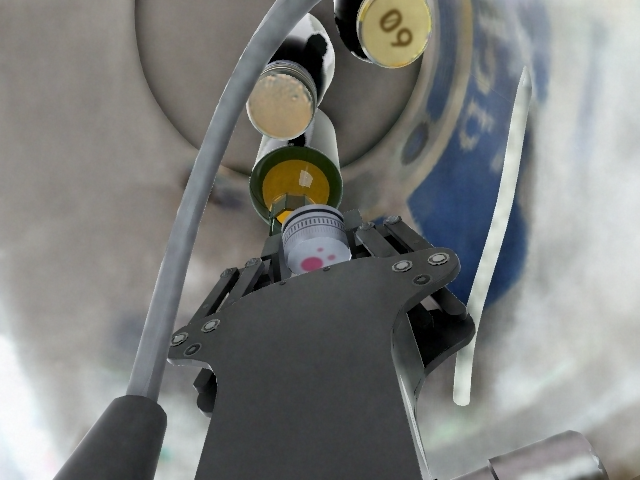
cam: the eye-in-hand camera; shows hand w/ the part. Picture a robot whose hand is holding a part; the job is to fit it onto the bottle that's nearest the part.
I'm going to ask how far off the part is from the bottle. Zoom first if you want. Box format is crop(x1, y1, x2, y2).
crop(220, 160, 380, 320)
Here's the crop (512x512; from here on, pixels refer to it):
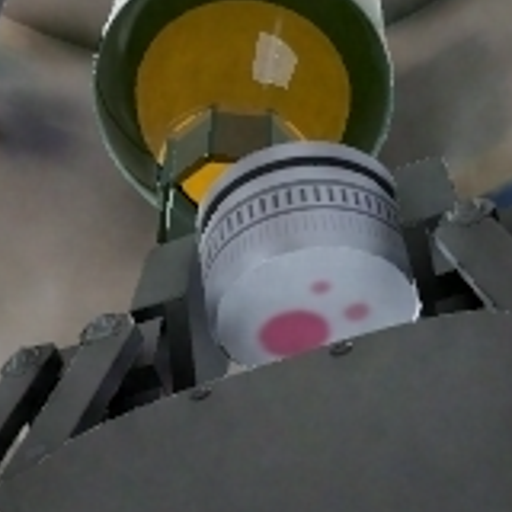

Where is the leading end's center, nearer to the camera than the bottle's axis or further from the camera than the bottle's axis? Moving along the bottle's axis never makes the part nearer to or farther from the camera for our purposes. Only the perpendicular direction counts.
Nearer

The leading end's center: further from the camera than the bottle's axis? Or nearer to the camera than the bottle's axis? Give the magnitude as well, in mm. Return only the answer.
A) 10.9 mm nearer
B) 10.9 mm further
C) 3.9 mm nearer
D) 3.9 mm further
C

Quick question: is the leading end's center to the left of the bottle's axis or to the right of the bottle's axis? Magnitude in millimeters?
9.3 mm right

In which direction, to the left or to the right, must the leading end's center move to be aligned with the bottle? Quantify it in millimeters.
9.3 mm left

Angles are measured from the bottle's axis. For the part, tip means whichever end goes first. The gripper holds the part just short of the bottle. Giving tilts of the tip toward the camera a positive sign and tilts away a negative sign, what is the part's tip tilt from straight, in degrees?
+11°

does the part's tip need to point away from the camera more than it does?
yes

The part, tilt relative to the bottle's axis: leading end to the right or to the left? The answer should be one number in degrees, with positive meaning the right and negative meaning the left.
-8

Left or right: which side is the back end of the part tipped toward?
Right

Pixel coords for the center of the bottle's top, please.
(234, 222)

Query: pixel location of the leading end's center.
(300, 218)

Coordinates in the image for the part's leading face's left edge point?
(196, 223)

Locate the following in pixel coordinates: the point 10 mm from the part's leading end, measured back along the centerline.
(308, 270)

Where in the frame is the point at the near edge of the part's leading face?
(309, 140)

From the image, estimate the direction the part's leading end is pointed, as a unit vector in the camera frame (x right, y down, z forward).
[-0.13, -0.72, 0.68]

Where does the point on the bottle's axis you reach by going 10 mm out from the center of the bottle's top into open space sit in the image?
(230, 261)

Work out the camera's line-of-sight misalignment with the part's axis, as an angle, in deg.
45

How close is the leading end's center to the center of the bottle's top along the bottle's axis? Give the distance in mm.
4.0 mm

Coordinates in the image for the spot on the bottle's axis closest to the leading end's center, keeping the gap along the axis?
(233, 237)

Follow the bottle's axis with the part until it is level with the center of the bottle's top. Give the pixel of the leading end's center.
(300, 203)
